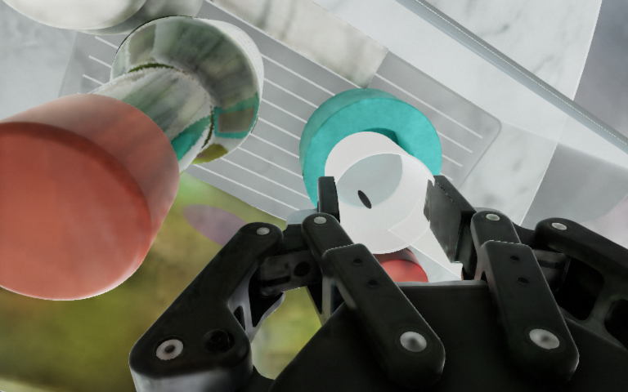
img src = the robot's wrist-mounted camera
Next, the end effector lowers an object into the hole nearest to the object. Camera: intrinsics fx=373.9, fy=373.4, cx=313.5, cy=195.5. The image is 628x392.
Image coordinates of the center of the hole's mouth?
(373, 169)
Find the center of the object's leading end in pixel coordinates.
(364, 171)
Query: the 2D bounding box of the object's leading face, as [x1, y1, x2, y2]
[324, 131, 404, 208]
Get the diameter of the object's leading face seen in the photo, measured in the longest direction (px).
81 px
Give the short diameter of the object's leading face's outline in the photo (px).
76 px
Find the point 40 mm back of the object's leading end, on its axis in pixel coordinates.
(378, 197)
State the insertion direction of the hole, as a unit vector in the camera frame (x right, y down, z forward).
[-0.11, -0.41, 0.91]
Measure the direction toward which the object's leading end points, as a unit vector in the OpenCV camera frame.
[-0.03, -0.35, 0.94]
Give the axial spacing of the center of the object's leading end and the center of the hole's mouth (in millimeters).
3.3 mm
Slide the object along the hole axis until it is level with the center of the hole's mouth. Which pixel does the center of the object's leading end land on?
(363, 169)
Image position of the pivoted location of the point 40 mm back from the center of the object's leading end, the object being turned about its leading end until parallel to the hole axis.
(384, 202)
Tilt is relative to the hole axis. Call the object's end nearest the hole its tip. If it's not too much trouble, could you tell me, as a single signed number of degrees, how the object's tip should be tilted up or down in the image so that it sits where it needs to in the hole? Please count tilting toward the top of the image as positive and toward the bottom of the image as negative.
+4°
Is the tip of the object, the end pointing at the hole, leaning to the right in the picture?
Yes
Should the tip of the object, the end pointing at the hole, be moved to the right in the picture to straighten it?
No
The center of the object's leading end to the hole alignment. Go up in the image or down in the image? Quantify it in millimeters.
Down, 0.4 mm
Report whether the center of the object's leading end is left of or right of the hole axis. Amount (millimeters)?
Left, 6.1 mm
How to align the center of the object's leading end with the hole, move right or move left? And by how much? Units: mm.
Right, 6.1 mm
